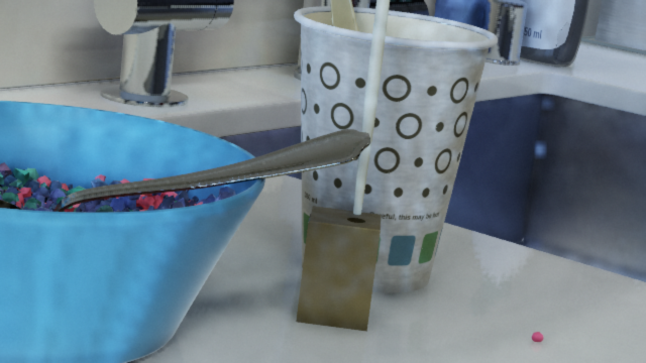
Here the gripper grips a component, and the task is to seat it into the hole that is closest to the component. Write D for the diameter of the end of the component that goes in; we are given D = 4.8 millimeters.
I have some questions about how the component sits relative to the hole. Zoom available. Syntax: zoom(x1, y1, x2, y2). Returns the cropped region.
zoom(310, 150, 420, 260)
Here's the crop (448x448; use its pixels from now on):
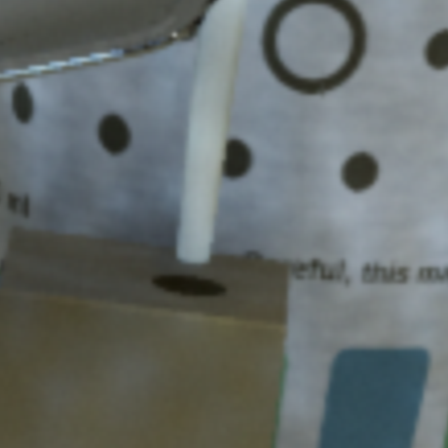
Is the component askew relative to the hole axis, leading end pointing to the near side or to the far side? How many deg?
Near side, 0.2 degrees
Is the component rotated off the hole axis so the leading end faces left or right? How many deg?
Right, 0.4 degrees
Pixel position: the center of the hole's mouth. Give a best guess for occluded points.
(189, 285)
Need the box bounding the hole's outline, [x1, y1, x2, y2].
[151, 275, 226, 296]
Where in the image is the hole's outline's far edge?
(190, 276)
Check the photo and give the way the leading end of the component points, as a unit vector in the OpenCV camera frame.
[-0.11, 0.97, 0.23]
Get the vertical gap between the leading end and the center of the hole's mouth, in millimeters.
2 mm
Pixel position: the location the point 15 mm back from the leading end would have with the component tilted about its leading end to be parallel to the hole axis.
(211, 114)
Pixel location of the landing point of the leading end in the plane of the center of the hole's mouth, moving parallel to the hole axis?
(189, 281)
